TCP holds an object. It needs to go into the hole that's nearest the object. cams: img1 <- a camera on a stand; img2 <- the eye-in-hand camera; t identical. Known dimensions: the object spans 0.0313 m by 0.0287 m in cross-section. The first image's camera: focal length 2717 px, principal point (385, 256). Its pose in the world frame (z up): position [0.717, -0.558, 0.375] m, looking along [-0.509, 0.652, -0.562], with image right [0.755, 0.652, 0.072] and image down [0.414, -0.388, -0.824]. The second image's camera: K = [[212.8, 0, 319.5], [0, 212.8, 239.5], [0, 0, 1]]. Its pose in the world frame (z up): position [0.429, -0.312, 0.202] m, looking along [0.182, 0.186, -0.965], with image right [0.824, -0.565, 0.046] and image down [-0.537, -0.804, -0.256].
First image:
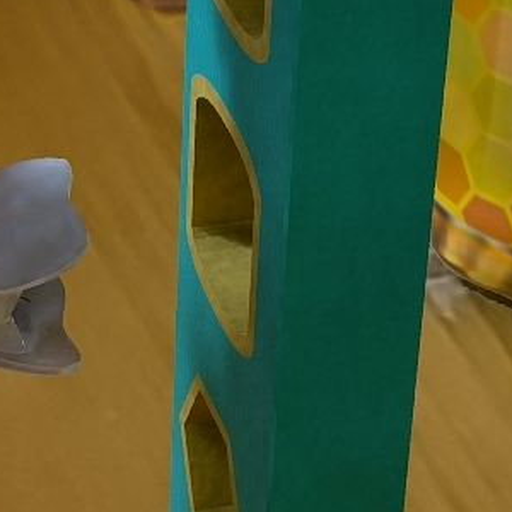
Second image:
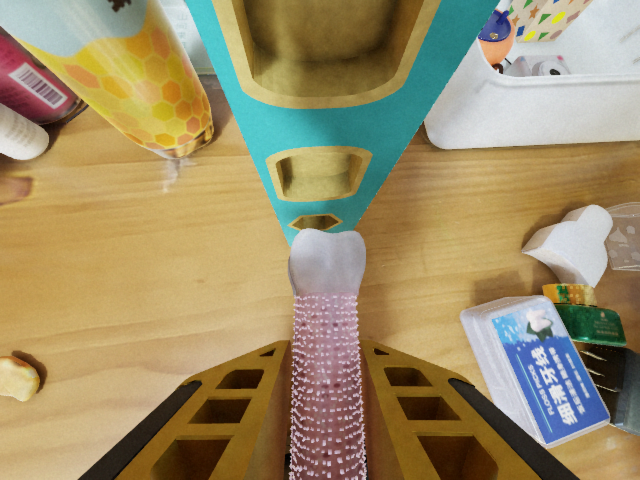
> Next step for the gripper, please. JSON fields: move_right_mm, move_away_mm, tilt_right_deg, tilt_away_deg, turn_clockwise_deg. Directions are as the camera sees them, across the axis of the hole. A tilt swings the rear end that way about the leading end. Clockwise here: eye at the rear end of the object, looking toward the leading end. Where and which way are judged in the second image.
{"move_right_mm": 0.4, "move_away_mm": -5.9, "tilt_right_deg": 5, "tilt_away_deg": 1, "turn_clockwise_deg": -8}

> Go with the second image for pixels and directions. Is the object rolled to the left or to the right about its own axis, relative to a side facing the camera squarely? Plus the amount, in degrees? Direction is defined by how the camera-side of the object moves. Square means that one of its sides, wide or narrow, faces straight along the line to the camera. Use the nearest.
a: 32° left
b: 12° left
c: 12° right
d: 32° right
c
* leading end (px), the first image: (76, 264)
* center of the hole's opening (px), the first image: (221, 215)
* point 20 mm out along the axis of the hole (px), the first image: (106, 230)
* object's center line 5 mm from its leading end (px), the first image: (46, 266)
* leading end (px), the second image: (323, 239)
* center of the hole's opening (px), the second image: (318, 179)
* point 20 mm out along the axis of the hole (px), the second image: (322, 223)
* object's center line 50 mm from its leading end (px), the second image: (324, 371)
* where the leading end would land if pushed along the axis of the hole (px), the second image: (318, 186)
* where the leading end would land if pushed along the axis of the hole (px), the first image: (220, 244)
